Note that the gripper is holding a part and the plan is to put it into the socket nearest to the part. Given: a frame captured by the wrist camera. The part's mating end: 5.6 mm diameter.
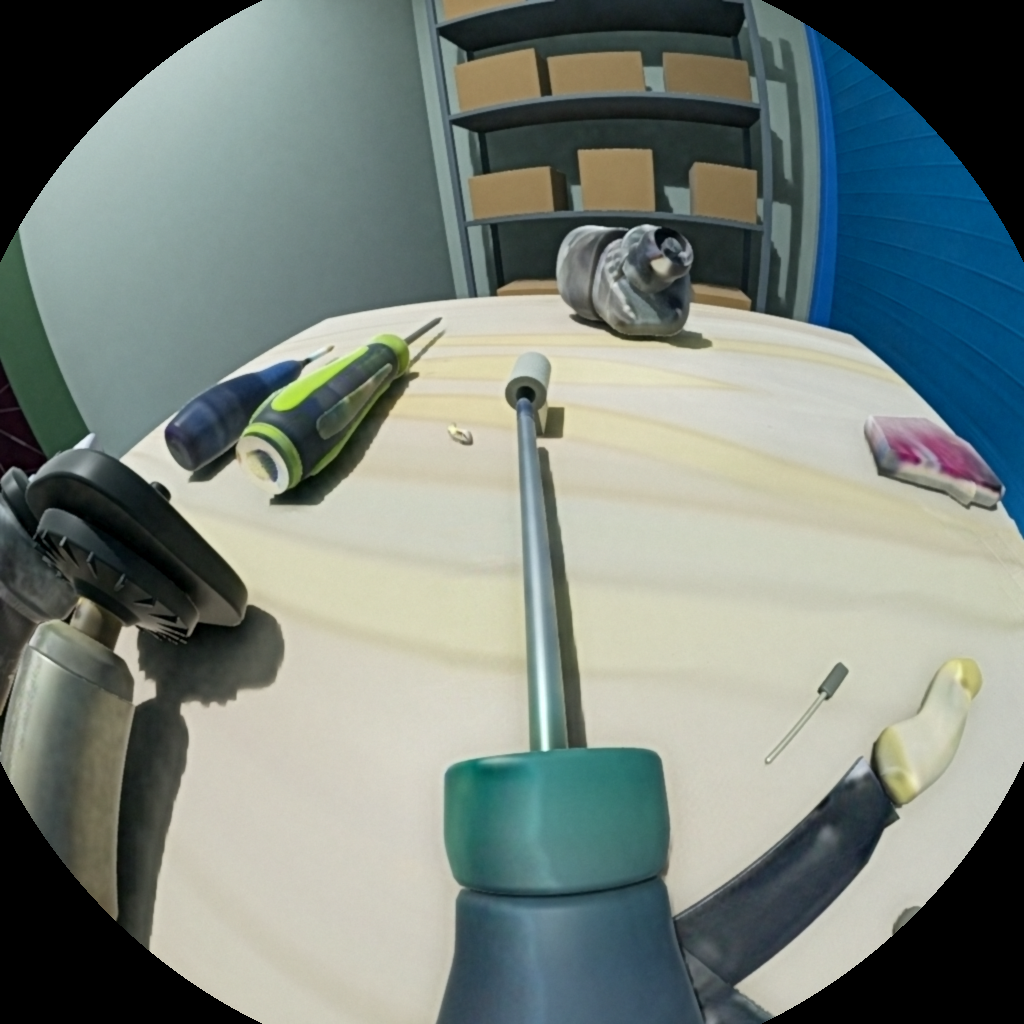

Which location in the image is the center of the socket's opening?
[525, 395]

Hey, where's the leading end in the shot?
[523, 402]

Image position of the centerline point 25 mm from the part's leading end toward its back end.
[526, 440]

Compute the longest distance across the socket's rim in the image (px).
21

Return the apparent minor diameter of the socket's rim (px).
18

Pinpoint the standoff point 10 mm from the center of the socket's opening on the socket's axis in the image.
[521, 407]

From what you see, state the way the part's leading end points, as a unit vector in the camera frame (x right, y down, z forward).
[-0.01, -0.67, 0.74]

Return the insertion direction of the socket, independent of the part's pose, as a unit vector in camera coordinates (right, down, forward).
[0.15, -0.67, 0.73]

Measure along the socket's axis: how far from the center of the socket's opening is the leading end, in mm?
6 mm

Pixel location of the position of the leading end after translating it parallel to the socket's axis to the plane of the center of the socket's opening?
[525, 395]

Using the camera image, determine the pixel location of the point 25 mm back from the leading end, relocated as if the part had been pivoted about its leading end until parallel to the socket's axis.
[512, 440]

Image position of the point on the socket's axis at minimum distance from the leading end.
[523, 402]

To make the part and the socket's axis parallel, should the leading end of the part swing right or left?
Right

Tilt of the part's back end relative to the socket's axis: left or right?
Right

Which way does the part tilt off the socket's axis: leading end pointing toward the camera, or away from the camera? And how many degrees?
3° away

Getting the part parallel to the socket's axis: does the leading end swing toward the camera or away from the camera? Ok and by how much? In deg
3° toward
